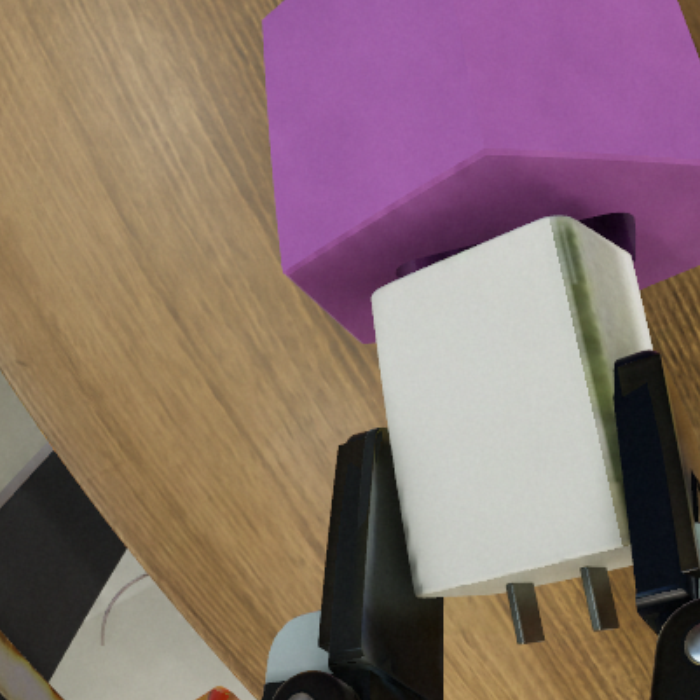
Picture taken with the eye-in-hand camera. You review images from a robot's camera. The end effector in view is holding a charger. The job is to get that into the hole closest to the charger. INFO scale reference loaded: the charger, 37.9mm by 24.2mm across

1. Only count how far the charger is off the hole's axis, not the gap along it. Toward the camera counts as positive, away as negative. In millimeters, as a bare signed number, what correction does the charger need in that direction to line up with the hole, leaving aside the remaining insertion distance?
-17.9

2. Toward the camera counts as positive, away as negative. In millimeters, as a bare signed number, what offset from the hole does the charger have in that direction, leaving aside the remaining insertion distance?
17.9

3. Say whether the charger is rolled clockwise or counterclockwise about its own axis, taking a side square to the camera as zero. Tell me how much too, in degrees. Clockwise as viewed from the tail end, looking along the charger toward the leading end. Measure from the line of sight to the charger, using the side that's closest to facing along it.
29° counterclockwise

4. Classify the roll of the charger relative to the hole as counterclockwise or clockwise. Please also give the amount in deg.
25° counterclockwise

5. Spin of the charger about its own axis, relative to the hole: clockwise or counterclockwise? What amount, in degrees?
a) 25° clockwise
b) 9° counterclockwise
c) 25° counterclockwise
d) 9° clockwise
c

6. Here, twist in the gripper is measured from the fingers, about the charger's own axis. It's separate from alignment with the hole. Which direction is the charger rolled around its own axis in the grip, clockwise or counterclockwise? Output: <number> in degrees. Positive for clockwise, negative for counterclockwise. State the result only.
-12

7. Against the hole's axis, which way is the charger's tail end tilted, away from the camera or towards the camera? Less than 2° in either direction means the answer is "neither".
towards

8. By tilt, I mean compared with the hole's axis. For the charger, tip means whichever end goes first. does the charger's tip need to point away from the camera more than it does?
no

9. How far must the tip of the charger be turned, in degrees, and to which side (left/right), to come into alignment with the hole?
2 degrees, left
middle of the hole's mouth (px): [522, 265]
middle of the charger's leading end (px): [499, 274]
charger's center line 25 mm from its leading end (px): [525, 422]
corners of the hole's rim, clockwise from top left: [389, 265], [637, 205], [635, 266], [427, 316]

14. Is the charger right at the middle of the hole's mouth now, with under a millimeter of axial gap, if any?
no
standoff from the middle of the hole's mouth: 7.7 mm
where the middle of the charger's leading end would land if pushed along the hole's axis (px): [490, 231]
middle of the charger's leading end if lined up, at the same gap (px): [531, 304]
